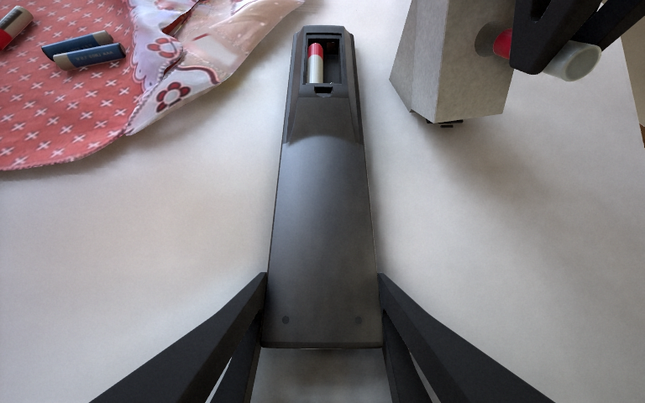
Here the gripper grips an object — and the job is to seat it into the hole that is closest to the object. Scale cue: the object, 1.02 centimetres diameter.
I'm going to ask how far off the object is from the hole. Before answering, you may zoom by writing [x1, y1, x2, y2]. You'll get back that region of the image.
[450, 0, 550, 100]
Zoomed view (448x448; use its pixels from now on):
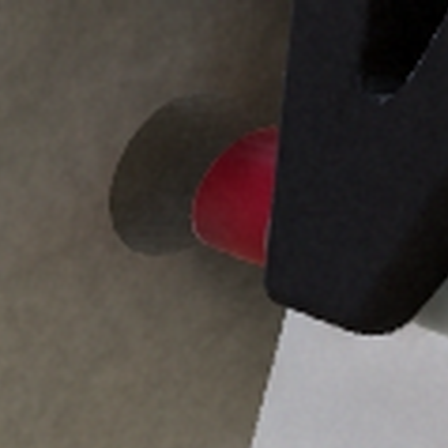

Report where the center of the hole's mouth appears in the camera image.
[181, 175]

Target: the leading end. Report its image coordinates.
[239, 187]

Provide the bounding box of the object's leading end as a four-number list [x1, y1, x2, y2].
[184, 126, 296, 244]

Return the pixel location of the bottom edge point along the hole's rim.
[158, 256]

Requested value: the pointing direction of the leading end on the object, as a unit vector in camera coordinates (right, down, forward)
[0.01, -0.67, 0.75]

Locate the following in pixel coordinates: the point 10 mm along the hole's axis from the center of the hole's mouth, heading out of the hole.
[246, 171]

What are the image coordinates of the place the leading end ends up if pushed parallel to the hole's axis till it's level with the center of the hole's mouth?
[237, 187]

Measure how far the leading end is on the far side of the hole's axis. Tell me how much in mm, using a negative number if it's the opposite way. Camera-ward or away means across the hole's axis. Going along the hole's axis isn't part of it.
+6

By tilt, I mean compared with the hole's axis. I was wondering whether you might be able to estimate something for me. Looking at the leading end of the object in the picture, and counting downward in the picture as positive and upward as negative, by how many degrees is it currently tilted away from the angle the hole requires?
-9°

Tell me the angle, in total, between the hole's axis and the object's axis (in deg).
9 deg

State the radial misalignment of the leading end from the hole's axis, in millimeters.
6 mm
